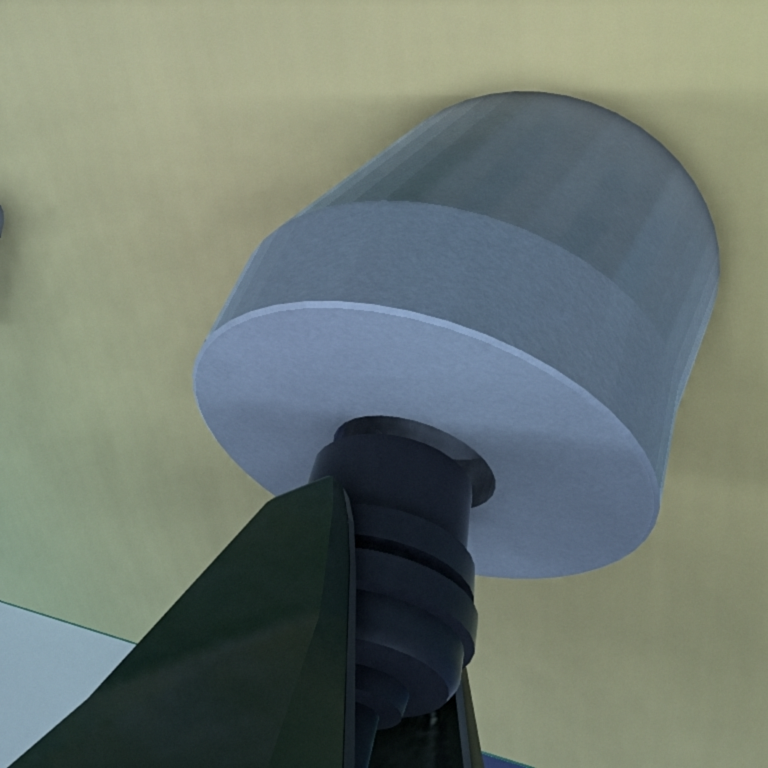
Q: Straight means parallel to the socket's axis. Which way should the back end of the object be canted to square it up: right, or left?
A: It should be canted left.
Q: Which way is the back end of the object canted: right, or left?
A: It's canted right.
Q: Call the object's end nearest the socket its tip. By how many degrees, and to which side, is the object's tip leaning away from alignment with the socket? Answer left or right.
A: 7 degrees, left
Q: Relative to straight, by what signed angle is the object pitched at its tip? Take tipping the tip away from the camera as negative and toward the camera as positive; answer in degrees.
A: -7°
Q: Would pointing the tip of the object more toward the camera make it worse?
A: No
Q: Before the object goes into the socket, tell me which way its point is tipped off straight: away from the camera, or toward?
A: Away
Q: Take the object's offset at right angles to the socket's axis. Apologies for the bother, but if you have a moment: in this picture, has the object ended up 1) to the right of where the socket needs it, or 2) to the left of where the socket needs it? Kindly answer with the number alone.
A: 2
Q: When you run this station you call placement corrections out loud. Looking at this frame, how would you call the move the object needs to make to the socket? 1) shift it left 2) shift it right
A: 2
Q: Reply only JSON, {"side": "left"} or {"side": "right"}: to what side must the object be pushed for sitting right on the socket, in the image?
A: {"side": "right"}
